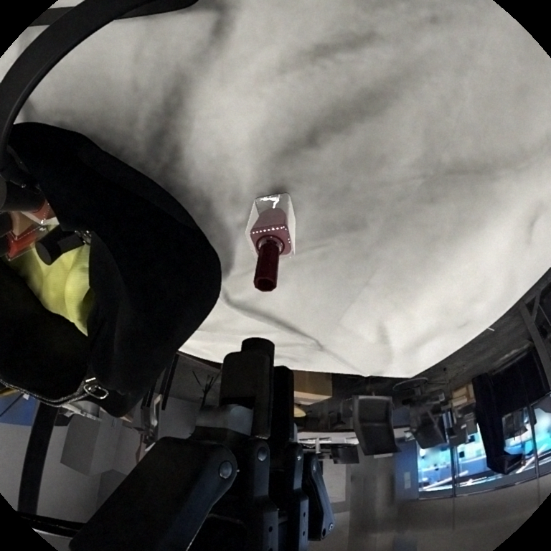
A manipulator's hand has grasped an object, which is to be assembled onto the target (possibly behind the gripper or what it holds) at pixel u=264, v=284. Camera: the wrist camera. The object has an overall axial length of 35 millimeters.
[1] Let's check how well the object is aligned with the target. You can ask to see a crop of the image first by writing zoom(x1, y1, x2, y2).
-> zoom(200, 260, 320, 380)
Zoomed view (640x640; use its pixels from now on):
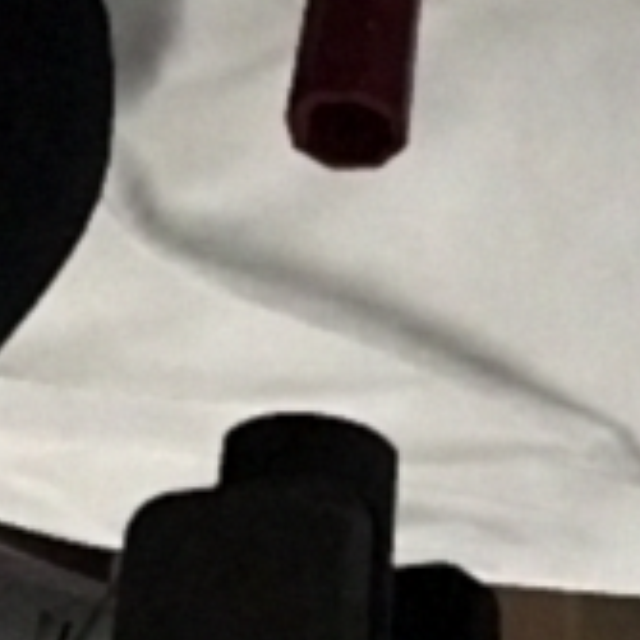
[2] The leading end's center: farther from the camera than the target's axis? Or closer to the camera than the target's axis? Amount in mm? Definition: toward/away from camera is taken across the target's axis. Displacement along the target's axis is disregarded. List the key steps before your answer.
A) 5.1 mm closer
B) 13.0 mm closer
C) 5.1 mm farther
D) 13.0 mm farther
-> Leading end at (310, 450), target at (346, 132)
Gap along the axis ≈ 29.1 mm
Pushed straight on, it lands at (341, 210)
Its miss has a component of 78.1 px farther from the camera
Scale that way ≈ 6.0 px/mm
Offset = 78.1 / 6.0 = 13.0 mm
Final answer: D
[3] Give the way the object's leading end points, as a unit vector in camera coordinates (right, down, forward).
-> [0.04, -0.74, 0.67]
